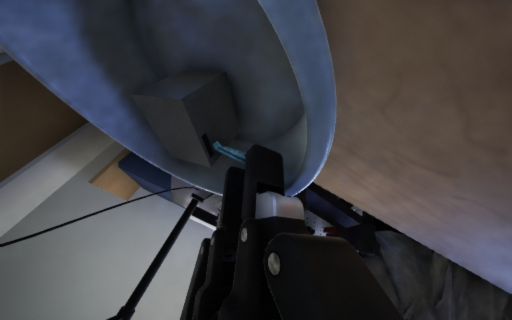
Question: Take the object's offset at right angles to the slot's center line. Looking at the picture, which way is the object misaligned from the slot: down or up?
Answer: Up
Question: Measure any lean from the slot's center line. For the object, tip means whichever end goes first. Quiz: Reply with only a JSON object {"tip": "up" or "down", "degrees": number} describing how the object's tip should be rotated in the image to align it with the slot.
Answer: {"tip": "down", "degrees": 10}
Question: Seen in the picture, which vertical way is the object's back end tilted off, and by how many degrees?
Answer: Down, 10°
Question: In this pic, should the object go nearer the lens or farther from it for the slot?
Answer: Nearer
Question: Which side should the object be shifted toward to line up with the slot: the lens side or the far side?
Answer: the lens side
